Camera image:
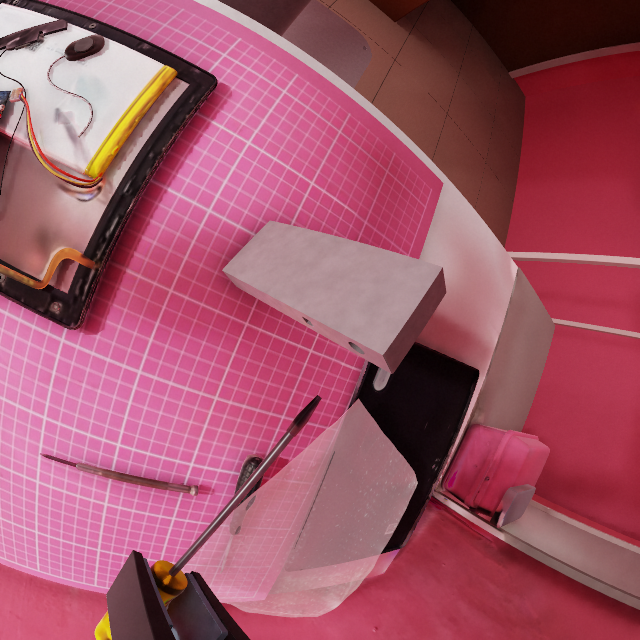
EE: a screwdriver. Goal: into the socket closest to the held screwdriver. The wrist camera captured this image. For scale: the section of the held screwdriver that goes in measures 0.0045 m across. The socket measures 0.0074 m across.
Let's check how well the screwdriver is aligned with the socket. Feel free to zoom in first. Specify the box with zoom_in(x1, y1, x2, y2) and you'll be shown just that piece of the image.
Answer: zoom_in(230, 290, 410, 470)
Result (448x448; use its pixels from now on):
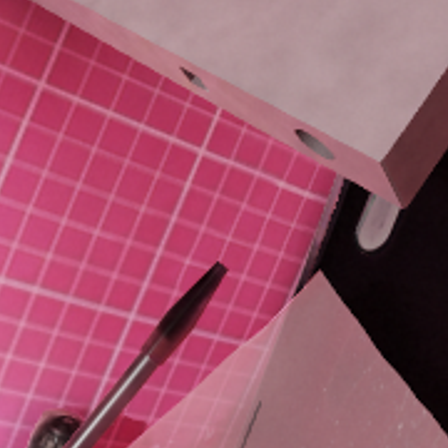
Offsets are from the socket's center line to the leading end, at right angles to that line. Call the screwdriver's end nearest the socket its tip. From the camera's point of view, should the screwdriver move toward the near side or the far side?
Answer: Toward the far side.
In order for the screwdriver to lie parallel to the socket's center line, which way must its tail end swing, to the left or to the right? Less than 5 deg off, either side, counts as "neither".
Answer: neither
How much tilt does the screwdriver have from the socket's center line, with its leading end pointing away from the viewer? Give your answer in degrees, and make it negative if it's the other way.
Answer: -1
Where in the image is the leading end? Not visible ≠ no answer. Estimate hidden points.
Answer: [223, 265]
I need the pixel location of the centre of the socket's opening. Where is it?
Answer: [314, 144]
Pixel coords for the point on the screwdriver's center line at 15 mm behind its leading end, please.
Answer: [158, 348]
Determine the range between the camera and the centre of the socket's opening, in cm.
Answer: 11.9 cm
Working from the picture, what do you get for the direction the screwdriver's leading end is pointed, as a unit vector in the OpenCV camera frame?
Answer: [0.60, -0.76, 0.23]
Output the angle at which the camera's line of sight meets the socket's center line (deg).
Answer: 76
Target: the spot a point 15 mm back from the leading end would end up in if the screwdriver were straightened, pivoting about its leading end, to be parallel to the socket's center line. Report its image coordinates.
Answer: [157, 347]
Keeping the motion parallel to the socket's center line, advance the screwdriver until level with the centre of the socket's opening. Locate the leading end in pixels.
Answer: [317, 141]
